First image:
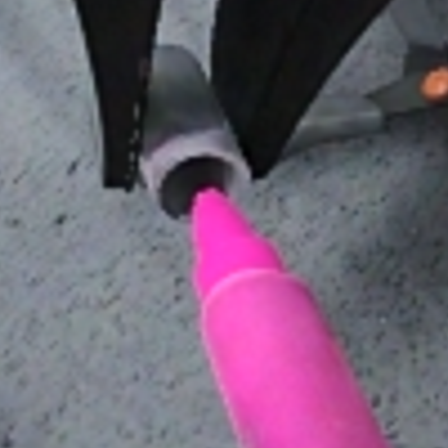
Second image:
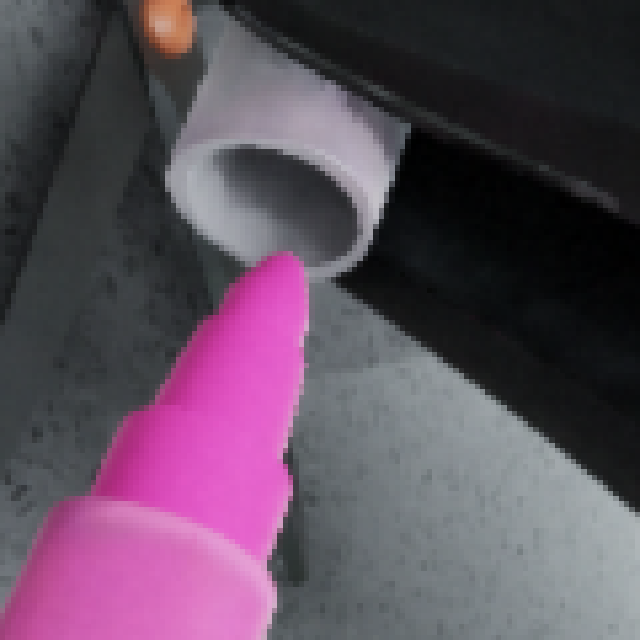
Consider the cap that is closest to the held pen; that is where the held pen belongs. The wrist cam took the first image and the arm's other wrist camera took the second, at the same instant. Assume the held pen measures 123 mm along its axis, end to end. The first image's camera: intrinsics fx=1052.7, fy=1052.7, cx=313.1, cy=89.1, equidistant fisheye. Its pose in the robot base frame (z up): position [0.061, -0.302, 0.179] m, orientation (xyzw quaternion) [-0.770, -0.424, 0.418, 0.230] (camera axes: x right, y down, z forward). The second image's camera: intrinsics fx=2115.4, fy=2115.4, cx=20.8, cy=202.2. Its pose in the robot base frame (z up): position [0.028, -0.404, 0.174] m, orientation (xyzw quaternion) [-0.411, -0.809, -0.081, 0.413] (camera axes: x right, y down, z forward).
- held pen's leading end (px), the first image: [205, 192]
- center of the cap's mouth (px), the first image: [200, 190]
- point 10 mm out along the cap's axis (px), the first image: [216, 230]
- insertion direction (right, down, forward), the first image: [-0.31, -0.49, 0.82]
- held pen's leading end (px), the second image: [288, 257]
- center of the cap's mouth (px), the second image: [272, 208]
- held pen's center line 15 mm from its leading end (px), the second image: [215, 435]
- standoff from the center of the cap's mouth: 4.0 mm
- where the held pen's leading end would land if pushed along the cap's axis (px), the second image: [304, 213]
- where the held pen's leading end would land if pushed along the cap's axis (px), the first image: [199, 177]
